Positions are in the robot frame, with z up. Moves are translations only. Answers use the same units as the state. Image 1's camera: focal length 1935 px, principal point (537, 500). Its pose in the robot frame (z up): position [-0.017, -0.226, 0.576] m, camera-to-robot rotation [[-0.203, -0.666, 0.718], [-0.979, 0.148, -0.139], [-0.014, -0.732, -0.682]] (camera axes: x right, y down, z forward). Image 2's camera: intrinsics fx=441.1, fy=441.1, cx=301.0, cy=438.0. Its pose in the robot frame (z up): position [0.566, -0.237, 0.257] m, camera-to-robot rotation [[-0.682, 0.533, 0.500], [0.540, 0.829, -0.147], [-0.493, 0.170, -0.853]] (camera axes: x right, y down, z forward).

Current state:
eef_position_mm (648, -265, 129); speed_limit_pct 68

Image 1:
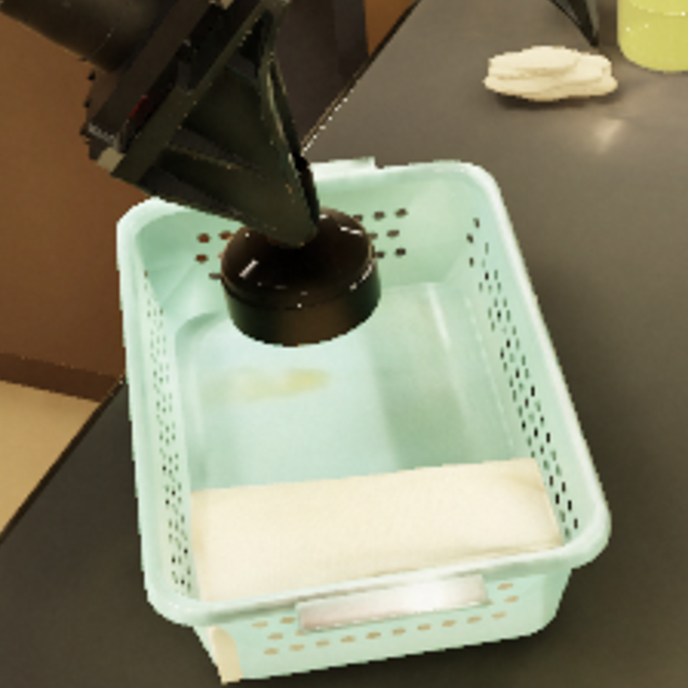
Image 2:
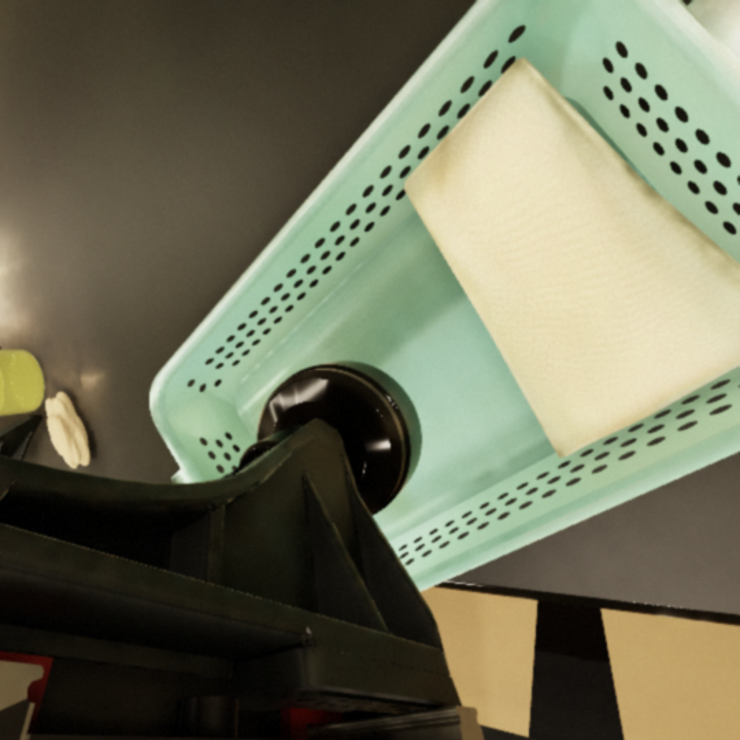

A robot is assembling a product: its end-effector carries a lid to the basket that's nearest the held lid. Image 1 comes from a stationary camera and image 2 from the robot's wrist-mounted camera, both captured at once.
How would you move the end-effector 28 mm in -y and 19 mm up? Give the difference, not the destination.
(0, -28, 19)
